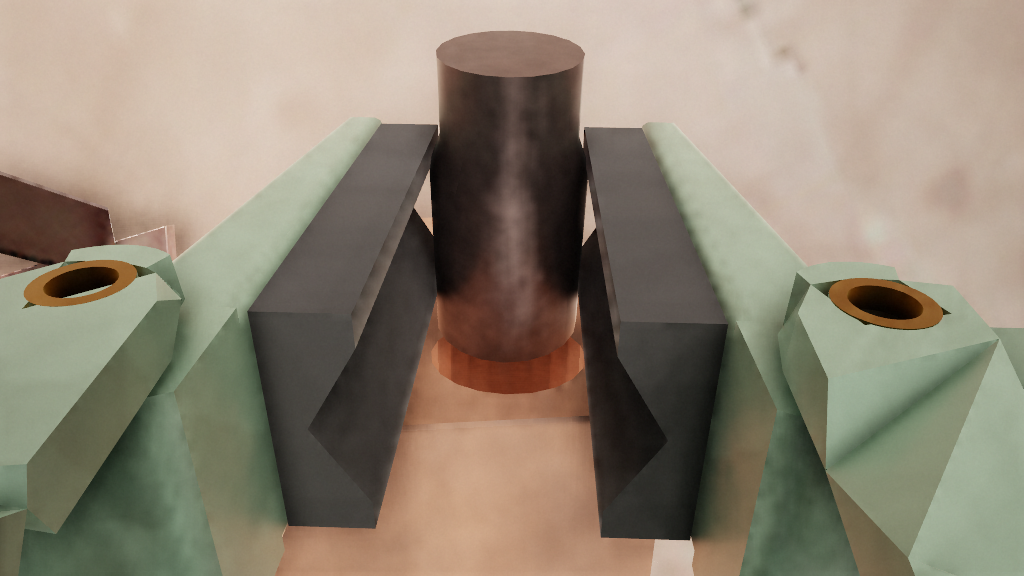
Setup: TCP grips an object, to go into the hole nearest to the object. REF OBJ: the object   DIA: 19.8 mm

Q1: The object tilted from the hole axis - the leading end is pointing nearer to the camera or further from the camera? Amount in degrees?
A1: 12 degrees further
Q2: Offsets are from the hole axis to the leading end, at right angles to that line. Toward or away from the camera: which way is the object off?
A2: Away from the camera
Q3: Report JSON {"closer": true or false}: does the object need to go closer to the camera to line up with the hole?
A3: {"closer": true}
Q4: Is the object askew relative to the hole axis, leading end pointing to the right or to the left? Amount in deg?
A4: 0 degrees
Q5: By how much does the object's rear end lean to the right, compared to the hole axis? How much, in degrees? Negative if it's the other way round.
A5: 0
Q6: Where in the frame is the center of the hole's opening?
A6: [508, 353]
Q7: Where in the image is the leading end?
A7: [506, 316]
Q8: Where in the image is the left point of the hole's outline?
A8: [431, 351]
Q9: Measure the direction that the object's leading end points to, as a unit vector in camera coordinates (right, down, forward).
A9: [-0.02, 0.82, 0.58]
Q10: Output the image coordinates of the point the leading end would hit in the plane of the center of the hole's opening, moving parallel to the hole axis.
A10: [506, 335]
